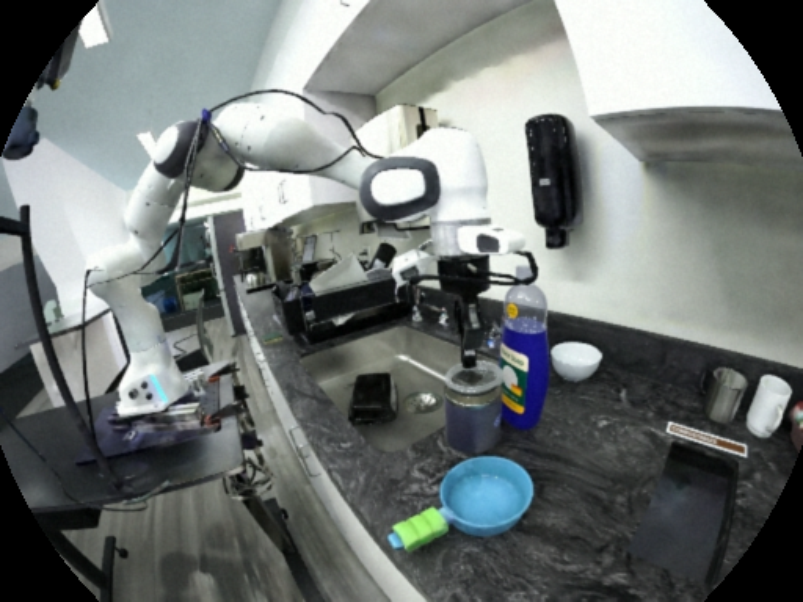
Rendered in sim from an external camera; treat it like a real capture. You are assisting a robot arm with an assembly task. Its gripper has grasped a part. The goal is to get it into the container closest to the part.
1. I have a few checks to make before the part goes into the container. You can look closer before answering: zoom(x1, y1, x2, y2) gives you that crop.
zoom(360, 320, 520, 480)
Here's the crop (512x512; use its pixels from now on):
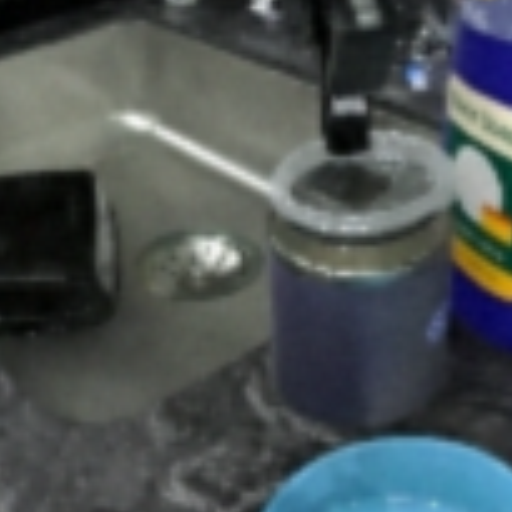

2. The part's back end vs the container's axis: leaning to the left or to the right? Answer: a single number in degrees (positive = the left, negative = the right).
3
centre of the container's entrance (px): (361, 218)
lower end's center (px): (364, 205)
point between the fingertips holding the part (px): (345, 144)
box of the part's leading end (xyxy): [283, 166, 445, 251]
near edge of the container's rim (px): (360, 270)
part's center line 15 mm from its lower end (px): (362, 178)
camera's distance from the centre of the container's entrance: 45.3 cm
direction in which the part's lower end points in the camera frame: [0.16, 0.96, 0.23]

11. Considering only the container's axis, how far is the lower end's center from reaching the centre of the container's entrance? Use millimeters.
Can't tell exactly at this size: about 0 to 37 mm. A closer look would help.
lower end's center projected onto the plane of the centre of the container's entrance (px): (364, 211)
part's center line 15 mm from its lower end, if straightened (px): (364, 178)
